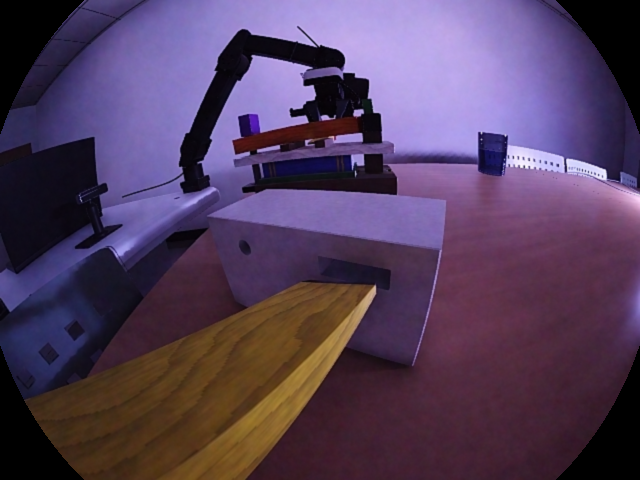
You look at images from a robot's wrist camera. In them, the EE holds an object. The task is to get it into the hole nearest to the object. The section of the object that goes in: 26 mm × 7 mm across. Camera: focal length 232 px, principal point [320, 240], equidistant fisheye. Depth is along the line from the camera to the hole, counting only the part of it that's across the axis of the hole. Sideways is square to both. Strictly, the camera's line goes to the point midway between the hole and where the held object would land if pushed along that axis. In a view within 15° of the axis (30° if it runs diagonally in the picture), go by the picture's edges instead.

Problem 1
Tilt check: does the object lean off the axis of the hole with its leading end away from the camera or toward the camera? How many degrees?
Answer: away, 15°
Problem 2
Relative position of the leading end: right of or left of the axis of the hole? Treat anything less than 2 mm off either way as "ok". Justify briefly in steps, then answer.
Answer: Leading end at [341, 282], hole at [352, 272]
Gap along the axis ≈ 6.9 mm
Pushed straight in, it lands at [350, 271]
Its miss has a component of 2.6 px left
Scale that way ≈ 2.81 px/mm
Offset = 2.6 / 2.81 = 0.9 mm
Answer: ok
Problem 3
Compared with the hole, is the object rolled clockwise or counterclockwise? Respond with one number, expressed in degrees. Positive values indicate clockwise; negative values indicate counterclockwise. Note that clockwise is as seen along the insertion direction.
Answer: -10
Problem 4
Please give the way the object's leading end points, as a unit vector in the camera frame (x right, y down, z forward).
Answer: [0.46, -0.18, 0.87]
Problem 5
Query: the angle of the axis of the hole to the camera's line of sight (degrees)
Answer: 42°
